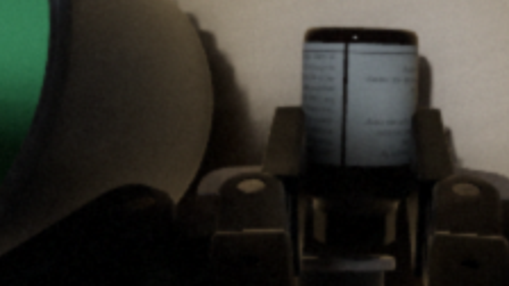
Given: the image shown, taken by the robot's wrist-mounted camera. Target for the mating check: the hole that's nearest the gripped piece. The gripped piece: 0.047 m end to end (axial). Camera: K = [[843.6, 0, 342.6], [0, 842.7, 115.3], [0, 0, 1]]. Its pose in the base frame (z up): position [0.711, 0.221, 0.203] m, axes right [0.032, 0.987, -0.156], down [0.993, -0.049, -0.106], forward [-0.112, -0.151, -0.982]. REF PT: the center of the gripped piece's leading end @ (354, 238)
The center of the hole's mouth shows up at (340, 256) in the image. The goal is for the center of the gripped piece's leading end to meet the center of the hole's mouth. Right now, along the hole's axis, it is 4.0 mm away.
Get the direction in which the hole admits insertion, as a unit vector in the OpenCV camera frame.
[-0.02, 0.99, -0.11]
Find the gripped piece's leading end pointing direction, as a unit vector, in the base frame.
[0.98, -0.09, -0.17]
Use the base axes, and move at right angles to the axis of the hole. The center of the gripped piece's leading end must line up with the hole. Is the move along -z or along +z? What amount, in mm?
Hard to tell from this view: somewhere between 6.0 mm -z and 7.0 mm +z. A closer look or another angle would help.
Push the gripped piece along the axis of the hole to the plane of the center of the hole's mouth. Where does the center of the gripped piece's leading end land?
(354, 256)
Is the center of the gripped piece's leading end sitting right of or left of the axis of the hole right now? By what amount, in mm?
right, 3.1 mm
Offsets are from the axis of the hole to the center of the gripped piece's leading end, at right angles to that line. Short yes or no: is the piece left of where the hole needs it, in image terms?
No
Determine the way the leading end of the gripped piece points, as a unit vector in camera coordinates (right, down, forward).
[-0.03, 1.00, 0.07]
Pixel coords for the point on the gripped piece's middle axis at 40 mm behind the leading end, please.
(359, 61)
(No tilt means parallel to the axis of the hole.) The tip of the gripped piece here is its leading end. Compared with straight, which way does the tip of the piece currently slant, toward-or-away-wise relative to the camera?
Away from the camera
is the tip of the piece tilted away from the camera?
yes
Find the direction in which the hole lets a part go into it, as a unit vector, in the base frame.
[1.00, -0.05, 0.01]
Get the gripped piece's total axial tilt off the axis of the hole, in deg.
10.6°
